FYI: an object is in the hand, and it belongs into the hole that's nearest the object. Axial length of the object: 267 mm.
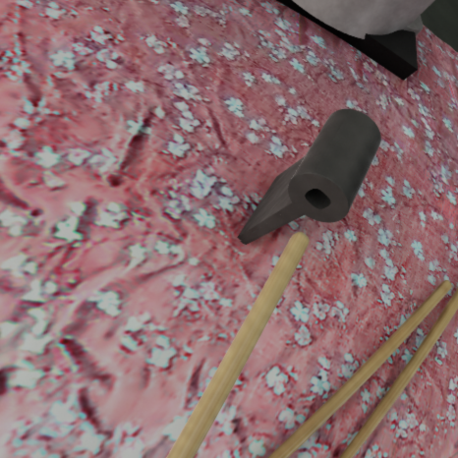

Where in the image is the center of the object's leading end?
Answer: [302, 235]
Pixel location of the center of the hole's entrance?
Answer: [317, 199]
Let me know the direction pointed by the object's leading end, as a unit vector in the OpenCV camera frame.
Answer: [0.47, -0.78, 0.41]
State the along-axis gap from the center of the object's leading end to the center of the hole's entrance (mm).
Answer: 18
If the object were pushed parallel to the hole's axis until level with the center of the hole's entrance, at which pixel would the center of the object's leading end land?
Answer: [318, 205]
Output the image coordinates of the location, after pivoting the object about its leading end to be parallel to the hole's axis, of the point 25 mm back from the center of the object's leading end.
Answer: [276, 282]
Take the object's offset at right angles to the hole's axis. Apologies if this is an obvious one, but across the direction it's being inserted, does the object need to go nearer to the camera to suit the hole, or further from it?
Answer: nearer
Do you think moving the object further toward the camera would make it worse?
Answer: No
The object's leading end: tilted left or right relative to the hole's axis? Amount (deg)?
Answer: 0°
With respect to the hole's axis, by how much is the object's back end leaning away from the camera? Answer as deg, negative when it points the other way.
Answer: 0
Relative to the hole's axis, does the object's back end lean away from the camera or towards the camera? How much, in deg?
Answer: 0°
